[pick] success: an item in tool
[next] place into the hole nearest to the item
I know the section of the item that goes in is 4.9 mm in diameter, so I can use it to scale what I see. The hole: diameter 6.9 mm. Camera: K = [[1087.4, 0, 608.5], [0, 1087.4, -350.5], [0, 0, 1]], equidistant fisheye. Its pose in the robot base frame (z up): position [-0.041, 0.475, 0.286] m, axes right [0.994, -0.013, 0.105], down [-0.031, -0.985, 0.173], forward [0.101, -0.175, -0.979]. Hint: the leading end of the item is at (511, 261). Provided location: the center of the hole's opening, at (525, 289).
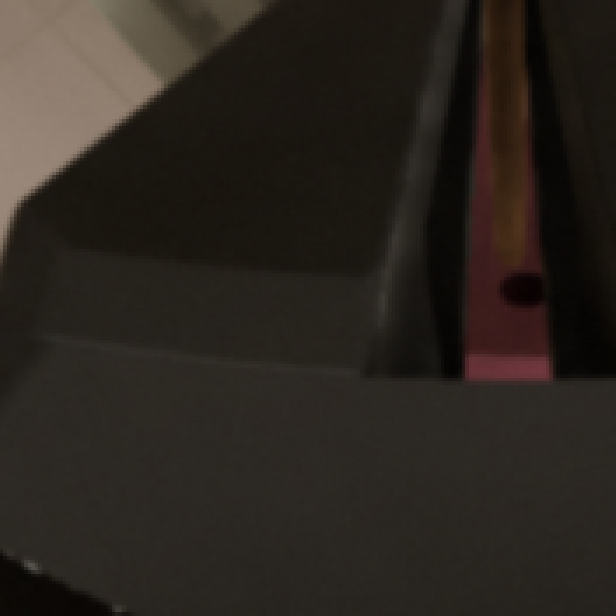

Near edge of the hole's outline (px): (526, 306)
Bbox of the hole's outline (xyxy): [499, 272, 552, 306]
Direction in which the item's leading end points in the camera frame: [-0.02, 0.99, 0.13]
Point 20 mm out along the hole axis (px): (522, 175)

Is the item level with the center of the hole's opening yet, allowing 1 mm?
No
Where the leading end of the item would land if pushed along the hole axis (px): (512, 288)
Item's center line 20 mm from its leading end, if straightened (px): (506, 142)

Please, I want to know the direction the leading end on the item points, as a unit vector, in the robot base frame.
[-0.04, -1.00, 0.04]

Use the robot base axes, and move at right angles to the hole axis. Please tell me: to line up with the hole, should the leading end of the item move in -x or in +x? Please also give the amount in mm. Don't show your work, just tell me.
2 mm +x

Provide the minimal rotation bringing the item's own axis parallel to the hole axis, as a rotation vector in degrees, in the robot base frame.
[2, 0, 1]

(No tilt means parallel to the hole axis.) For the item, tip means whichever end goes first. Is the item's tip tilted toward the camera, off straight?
Yes.

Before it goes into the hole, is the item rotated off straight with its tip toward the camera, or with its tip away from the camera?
It's rotated with its tip toward the camera.

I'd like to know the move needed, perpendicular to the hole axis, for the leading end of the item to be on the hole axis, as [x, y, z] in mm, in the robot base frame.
[1.8, -0.1, 0.2]
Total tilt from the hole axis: 2.2°
